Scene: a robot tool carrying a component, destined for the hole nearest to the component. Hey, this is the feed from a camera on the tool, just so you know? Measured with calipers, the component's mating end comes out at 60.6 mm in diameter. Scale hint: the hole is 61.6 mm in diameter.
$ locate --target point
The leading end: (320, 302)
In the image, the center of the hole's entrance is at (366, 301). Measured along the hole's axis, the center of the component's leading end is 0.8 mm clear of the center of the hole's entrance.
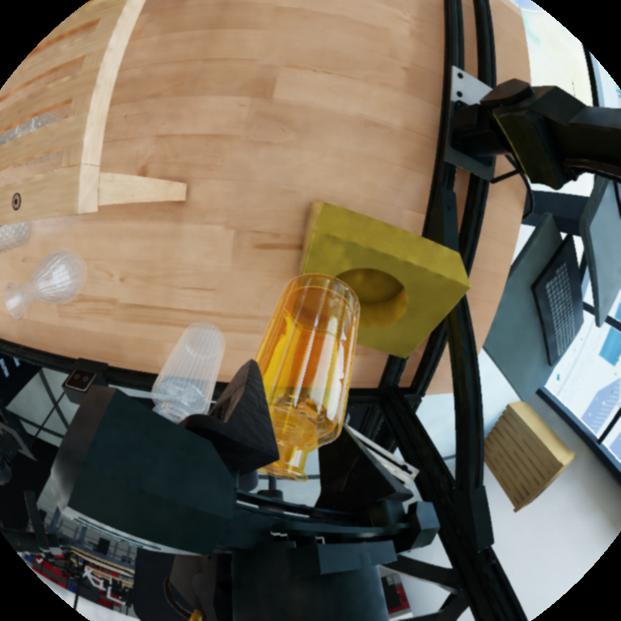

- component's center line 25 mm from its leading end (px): (313, 327)
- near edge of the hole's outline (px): (374, 269)
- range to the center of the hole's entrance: 19.2 cm
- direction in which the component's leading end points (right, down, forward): [0.22, -0.73, 0.65]
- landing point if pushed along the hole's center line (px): (320, 301)
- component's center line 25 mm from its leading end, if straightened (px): (313, 328)
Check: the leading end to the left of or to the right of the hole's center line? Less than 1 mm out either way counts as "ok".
left
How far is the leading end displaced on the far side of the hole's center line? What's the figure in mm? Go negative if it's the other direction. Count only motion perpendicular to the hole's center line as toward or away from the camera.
9
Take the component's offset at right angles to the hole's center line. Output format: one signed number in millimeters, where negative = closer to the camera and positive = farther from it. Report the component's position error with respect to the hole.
9
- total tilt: 1°
